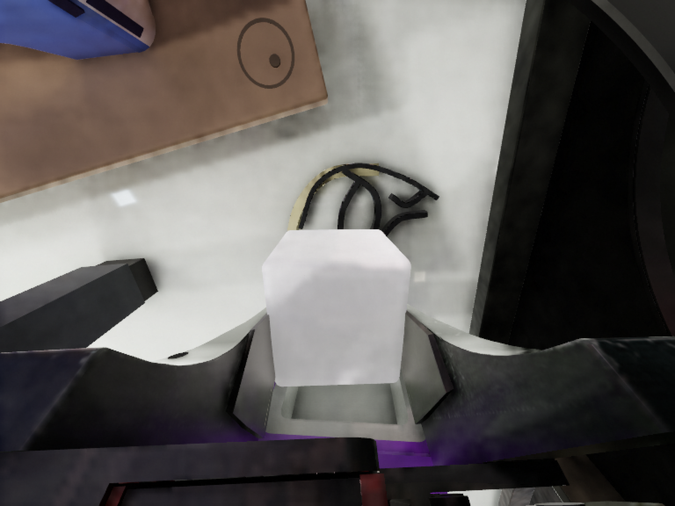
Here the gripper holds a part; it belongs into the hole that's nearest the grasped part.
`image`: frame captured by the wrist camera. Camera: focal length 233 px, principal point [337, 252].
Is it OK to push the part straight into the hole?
Not yet. Tilt the part's back end 3° towards the camera, pivoting on its leading end. Turn it 5° clockwise, as seen from its back end. Move the part 6.3 mm right and 5.7 mm towards the camera. Then slide it straight in.
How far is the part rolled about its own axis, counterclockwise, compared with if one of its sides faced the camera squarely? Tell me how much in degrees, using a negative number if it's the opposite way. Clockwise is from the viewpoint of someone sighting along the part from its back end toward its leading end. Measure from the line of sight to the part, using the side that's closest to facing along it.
1
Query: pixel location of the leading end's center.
[336, 345]
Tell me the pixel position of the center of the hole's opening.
[344, 368]
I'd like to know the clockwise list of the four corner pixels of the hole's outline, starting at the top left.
[302, 331], [389, 334], [410, 425], [278, 418]
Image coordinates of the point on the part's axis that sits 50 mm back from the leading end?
[335, 278]
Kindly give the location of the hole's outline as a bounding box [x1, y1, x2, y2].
[278, 331, 410, 425]
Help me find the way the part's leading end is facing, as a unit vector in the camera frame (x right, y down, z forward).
[0.00, 0.95, 0.32]
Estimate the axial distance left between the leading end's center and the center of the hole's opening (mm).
14.5 mm
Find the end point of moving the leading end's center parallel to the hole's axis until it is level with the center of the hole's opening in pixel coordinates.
[336, 361]
